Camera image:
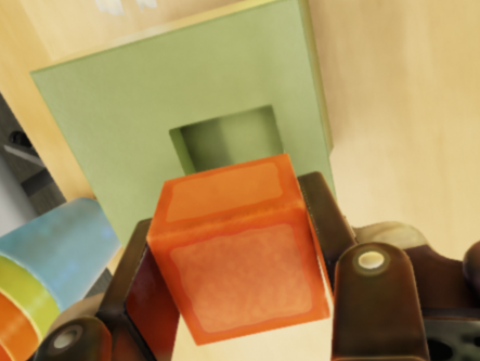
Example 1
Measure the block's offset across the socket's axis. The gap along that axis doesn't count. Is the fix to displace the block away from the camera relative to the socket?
No

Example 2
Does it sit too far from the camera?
Yes.

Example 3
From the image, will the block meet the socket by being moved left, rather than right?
Yes

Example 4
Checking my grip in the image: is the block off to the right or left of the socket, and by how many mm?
Right, 2 mm
